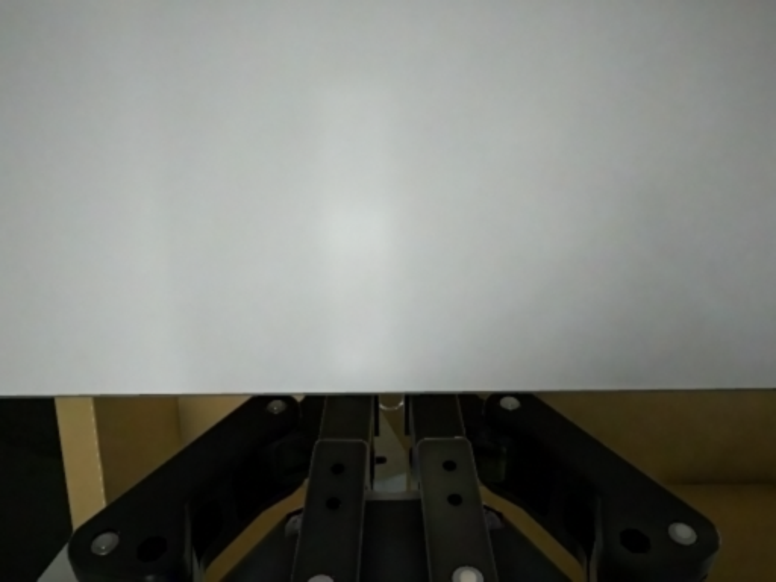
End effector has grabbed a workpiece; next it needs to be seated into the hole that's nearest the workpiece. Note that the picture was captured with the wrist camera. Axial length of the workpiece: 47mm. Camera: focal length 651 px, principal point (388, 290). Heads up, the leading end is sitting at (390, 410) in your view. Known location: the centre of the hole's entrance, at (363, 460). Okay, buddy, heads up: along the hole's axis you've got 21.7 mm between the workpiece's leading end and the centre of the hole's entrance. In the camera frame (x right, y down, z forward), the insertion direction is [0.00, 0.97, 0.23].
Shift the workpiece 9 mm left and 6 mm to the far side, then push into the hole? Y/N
No. Swing the workpiece's rear end 9 degrees to the far side, pivoting on its leading end. Then make that move, and slide it straight in.
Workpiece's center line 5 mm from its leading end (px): (390, 398)
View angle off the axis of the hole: 62 degrees
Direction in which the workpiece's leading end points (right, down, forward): [0.00, 0.93, 0.38]
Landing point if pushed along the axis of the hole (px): (390, 468)
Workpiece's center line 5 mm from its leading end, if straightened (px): (390, 396)
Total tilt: 9 degrees
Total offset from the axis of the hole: 11 mm
